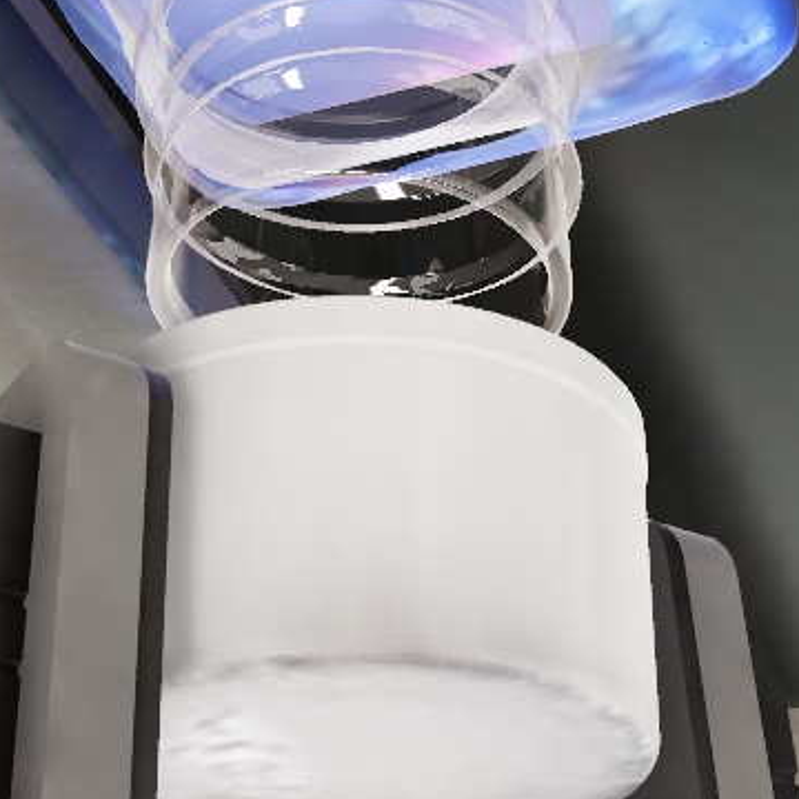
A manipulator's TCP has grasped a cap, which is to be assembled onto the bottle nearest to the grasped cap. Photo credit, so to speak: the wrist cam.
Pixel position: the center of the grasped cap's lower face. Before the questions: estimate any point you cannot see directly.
(355, 447)
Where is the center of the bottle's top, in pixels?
(358, 304)
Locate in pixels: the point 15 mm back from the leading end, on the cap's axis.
(354, 647)
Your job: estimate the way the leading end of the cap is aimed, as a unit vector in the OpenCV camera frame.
[-0.01, -0.82, 0.57]
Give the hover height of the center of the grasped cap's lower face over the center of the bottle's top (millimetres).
16
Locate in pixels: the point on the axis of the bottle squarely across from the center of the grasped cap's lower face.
(357, 488)
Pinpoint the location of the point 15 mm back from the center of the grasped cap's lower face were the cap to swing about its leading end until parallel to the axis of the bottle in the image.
(354, 644)
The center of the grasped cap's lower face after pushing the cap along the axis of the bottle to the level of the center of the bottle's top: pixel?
(356, 260)
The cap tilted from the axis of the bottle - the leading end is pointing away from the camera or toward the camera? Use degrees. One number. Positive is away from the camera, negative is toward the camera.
-2
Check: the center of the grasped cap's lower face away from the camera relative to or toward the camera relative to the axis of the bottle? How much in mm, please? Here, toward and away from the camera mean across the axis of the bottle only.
6 mm toward
